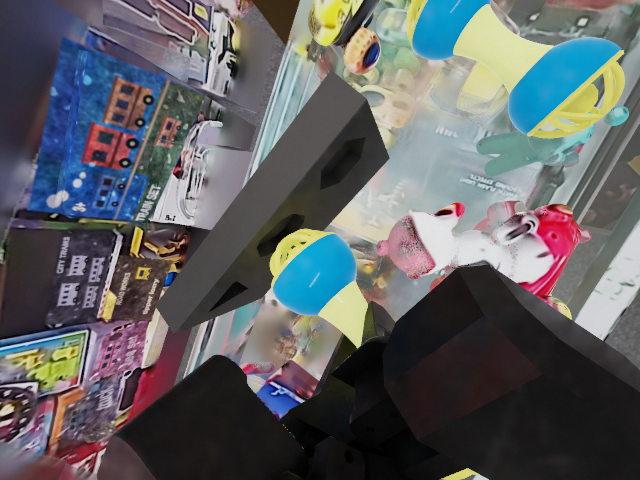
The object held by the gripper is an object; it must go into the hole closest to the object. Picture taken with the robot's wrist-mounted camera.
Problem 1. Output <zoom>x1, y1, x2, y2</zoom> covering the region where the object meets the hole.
<zoom>200, 170, 420, 390</zoom>
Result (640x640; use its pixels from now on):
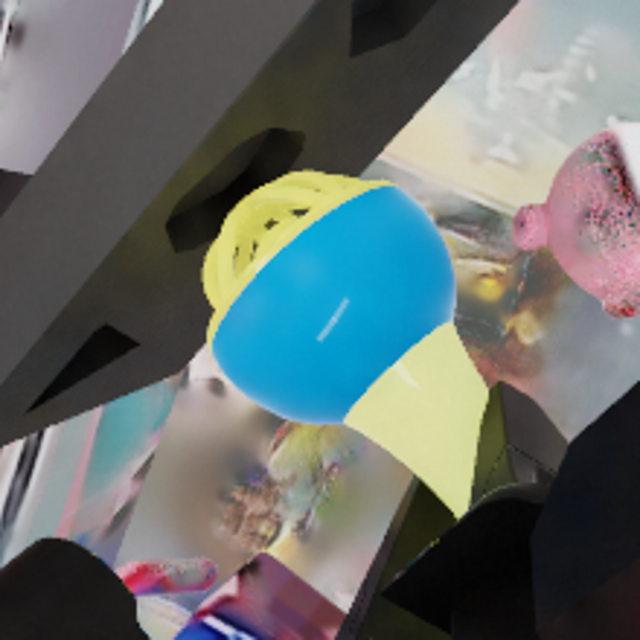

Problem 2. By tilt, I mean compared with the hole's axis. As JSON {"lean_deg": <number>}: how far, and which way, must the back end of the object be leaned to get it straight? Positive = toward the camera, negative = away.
{"lean_deg": -5}

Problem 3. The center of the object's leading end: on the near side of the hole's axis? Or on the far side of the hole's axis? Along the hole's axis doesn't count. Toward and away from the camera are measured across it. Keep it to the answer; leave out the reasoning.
near side
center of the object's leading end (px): [250, 206]
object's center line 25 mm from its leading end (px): [311, 274]
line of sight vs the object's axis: 66 degrees
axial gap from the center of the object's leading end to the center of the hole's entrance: 12 mm
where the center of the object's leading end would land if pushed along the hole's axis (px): [223, 176]
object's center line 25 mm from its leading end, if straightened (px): [313, 276]
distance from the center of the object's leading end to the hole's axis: 15 mm
